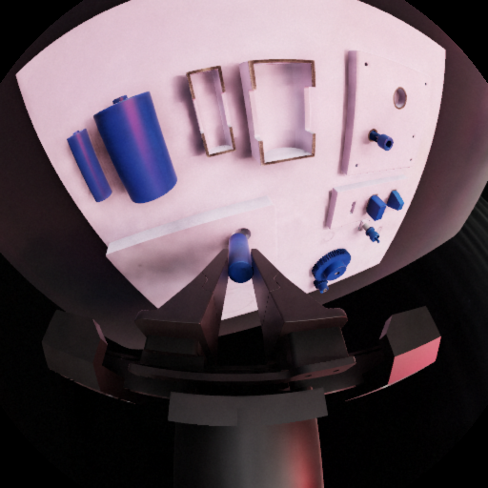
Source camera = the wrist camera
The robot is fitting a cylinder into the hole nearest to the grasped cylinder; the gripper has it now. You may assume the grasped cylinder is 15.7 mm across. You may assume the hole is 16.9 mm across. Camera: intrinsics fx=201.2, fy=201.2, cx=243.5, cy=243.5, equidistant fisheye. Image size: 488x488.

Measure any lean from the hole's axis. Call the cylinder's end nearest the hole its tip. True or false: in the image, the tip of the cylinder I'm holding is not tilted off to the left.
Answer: True

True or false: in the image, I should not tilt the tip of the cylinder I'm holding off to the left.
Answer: False

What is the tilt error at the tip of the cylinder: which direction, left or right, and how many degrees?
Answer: Right, 4.8°

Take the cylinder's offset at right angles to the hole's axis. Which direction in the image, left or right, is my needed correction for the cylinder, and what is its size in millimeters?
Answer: Right, 4.1 mm

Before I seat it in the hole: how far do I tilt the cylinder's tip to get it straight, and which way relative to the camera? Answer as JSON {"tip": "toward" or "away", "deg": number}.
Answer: {"tip": "toward", "deg": 25.3}
